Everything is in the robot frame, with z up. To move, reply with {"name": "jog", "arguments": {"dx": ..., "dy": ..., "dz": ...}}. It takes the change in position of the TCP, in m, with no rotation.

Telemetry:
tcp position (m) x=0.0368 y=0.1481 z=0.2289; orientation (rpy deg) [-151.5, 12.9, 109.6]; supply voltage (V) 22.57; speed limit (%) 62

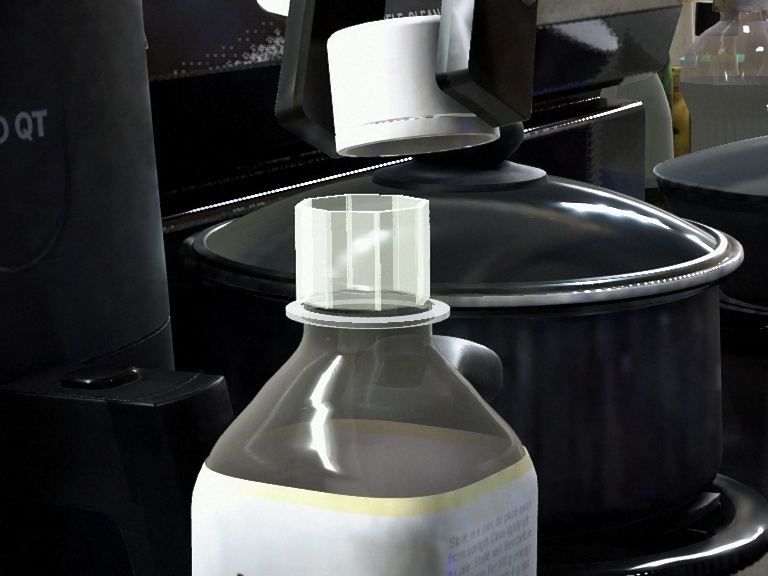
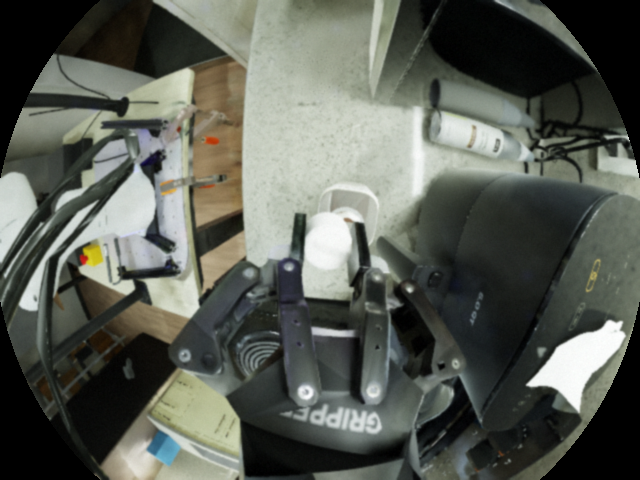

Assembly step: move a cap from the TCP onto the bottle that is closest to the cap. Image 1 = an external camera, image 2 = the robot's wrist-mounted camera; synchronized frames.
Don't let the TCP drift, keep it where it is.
{"name": "jog", "arguments": {"dx": 0.0000, "dy": 0.0000, "dz": 0.0000}}
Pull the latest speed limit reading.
62%
